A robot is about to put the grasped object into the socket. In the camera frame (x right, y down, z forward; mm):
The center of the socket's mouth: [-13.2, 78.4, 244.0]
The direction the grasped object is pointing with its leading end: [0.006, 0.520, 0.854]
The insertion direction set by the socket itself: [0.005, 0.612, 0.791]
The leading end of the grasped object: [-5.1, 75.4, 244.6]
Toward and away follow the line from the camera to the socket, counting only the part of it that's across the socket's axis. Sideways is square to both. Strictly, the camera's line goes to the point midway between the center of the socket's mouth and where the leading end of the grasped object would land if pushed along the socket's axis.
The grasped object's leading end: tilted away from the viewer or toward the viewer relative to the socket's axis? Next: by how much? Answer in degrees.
6° away
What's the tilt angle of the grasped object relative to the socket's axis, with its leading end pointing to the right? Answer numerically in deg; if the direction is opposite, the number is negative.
1
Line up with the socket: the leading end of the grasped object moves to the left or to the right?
Left
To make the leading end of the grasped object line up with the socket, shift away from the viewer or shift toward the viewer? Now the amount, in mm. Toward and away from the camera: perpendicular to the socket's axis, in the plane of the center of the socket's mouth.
1.8 mm toward
